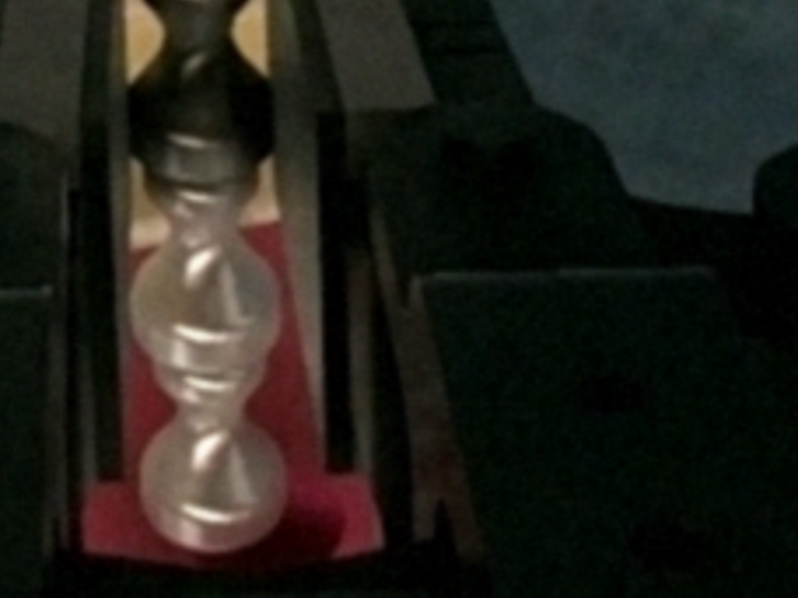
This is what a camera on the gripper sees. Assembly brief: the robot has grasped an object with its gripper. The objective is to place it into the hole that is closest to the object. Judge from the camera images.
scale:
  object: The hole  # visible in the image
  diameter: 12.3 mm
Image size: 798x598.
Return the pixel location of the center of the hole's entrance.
(265, 525)
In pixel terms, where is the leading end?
(213, 505)
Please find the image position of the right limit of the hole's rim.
(345, 507)
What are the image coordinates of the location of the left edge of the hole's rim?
(185, 542)
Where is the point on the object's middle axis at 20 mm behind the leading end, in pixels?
(206, 284)
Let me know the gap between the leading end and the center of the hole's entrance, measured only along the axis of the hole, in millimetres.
2.3
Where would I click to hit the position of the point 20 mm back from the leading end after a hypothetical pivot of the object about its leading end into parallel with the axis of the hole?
(167, 289)
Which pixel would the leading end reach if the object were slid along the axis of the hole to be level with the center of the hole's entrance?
(219, 529)
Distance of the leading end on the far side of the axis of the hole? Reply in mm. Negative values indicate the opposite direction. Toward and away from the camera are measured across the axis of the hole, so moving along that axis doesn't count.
0.6
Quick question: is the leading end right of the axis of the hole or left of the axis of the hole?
left
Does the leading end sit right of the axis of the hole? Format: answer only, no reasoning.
no
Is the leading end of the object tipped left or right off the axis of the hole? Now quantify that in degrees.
8.2 deg left
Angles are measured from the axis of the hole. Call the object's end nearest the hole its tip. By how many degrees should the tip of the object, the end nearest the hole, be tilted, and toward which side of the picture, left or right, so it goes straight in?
8.2° to the right
